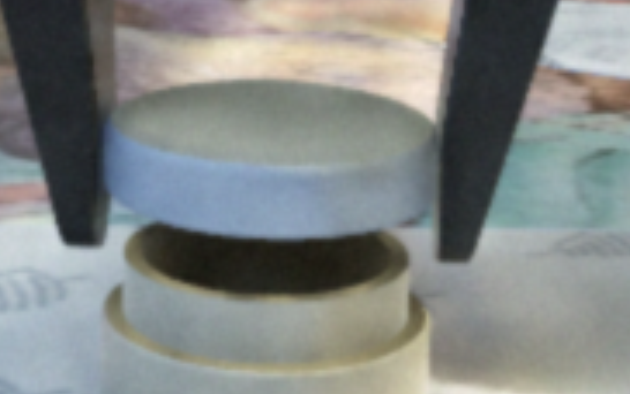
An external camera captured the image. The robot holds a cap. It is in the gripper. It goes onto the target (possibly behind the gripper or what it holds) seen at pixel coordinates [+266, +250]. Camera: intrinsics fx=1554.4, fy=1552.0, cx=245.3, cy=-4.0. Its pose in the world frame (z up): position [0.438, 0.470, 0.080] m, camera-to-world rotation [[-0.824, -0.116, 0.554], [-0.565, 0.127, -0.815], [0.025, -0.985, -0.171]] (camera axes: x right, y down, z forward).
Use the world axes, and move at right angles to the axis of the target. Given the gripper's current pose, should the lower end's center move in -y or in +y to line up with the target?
+y

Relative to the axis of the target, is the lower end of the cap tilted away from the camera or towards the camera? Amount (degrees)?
1 degree away

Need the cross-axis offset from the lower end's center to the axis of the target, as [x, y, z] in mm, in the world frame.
[-1.4, 2.5, 0.0]

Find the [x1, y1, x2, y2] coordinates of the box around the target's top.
[123, 206, 409, 302]

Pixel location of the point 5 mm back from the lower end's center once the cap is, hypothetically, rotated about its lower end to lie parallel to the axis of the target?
(271, 144)

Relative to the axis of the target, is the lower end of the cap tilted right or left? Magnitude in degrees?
0 degrees

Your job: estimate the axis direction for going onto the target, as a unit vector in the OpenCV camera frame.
[-0.02, 0.99, 0.17]

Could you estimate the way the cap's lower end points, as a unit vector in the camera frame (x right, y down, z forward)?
[-0.03, 0.98, 0.18]

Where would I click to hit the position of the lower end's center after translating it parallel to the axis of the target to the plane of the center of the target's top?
(268, 242)

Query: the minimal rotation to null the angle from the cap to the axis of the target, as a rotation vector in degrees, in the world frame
[0, 0, 0]

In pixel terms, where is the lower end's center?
(269, 185)

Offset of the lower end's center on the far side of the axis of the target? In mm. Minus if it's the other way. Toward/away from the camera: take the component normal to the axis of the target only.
2.9

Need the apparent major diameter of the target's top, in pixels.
286

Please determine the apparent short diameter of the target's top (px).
95

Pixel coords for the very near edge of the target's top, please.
(265, 302)

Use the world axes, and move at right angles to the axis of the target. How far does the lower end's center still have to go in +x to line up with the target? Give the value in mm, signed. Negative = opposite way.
-1.4

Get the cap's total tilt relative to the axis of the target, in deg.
1
